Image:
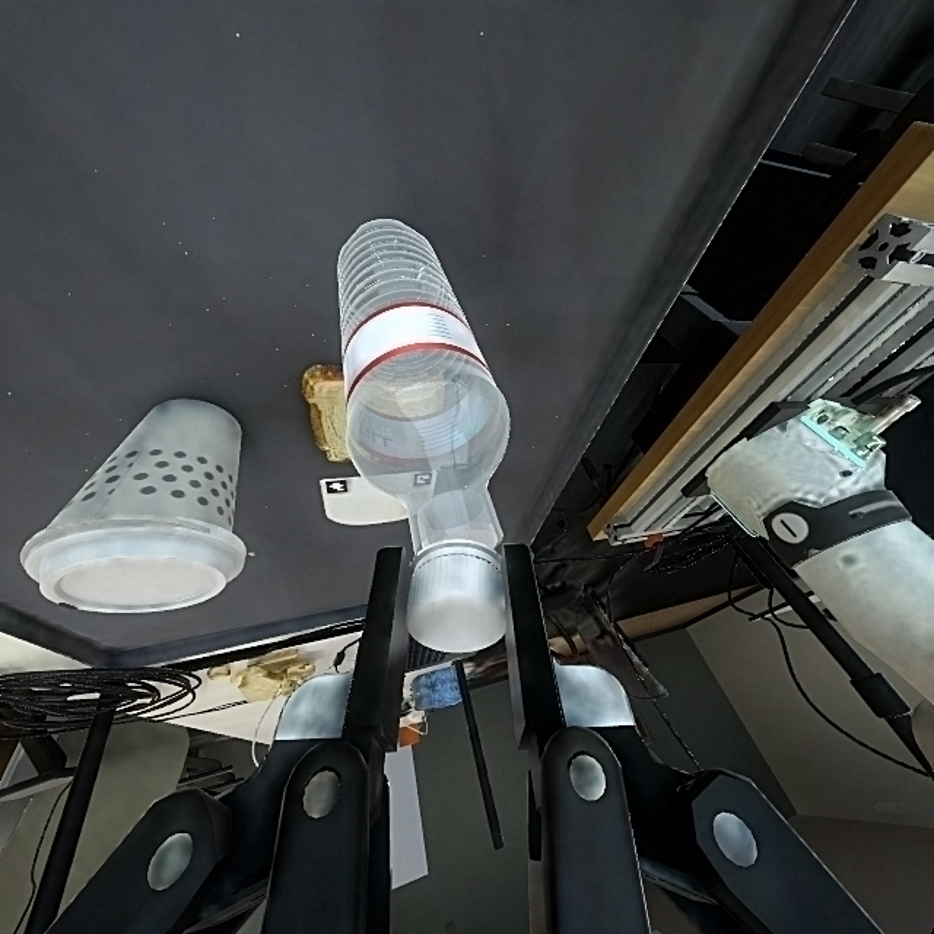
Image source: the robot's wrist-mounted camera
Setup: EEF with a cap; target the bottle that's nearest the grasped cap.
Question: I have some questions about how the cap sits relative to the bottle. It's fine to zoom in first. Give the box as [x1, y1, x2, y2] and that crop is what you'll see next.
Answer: [380, 470, 560, 650]
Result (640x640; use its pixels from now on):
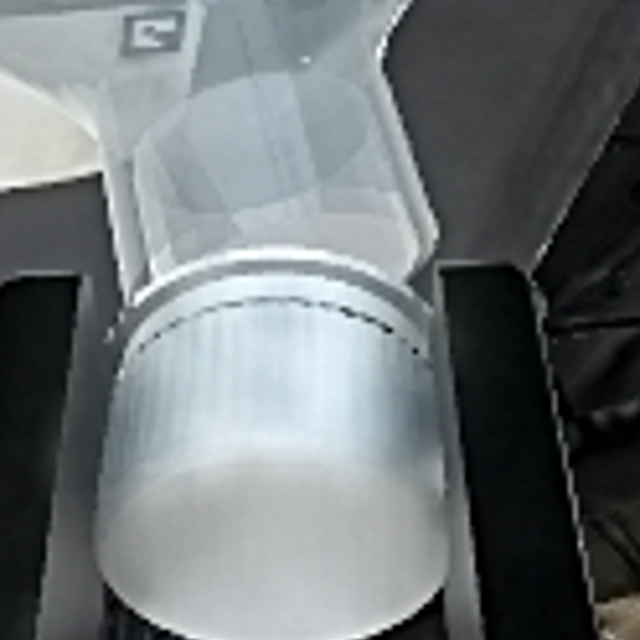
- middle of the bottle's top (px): [292, 284]
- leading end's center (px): [278, 365]
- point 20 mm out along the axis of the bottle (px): [360, 531]
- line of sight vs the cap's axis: 51 degrees
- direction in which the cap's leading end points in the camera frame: [-0.01, -0.57, 0.82]
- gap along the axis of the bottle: 6.5 mm
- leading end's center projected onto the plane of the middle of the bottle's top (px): [259, 291]
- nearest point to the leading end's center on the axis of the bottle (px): [312, 357]
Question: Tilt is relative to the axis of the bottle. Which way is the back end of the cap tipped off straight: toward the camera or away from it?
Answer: The back end is tipped toward the camera.
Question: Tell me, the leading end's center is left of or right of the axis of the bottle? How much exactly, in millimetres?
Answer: left, 2.8 mm
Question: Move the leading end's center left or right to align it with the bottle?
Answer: right
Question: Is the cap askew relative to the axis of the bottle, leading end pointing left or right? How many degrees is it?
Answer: right, 12 degrees
